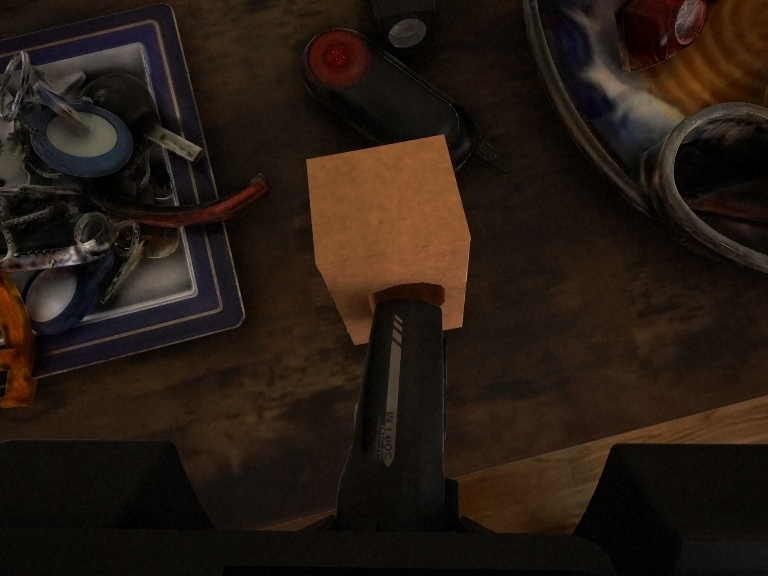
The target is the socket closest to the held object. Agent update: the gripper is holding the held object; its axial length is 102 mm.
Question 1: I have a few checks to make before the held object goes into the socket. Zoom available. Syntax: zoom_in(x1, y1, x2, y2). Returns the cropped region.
zoom_in(220, 210, 550, 540)
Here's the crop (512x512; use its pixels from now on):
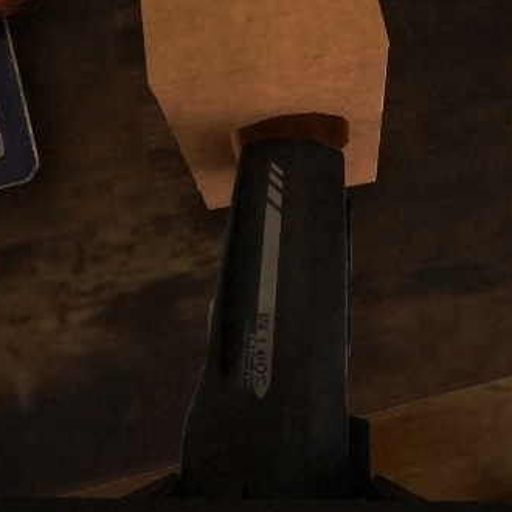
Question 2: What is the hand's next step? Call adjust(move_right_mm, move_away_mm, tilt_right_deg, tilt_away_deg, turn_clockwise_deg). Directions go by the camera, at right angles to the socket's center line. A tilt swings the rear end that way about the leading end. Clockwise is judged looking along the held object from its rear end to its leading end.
adjust(-0.5, 0.8, 12, 4, 0)
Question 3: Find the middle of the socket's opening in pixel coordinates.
(287, 142)
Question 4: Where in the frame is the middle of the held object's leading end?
(292, 158)
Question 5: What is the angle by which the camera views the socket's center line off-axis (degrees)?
65°
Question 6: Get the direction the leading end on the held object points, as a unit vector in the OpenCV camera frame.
[0.08, -0.87, 0.49]
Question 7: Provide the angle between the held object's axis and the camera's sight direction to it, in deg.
64°
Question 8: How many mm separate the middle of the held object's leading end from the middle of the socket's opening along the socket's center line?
5 mm
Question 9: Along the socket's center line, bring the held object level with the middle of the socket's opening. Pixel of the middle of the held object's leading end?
(288, 140)
